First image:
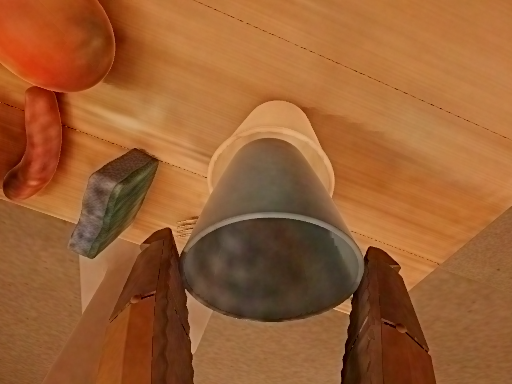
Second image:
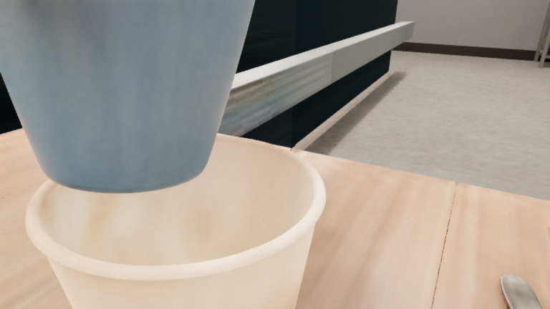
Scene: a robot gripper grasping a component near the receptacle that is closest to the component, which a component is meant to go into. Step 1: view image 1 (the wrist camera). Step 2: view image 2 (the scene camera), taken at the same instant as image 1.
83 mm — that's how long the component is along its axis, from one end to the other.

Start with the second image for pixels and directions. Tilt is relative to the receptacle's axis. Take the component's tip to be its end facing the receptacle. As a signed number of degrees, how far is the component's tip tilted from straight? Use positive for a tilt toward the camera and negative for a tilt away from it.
+3°
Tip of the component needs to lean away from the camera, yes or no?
Yes
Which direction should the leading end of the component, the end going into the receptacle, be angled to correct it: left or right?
right
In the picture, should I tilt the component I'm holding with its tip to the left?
No
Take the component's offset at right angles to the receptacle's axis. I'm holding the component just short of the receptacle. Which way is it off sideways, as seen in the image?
Left.
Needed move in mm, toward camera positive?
7.1 mm
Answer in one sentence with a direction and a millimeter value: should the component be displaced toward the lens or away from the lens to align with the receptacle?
It should be displaced 7.1 mm toward the lens.
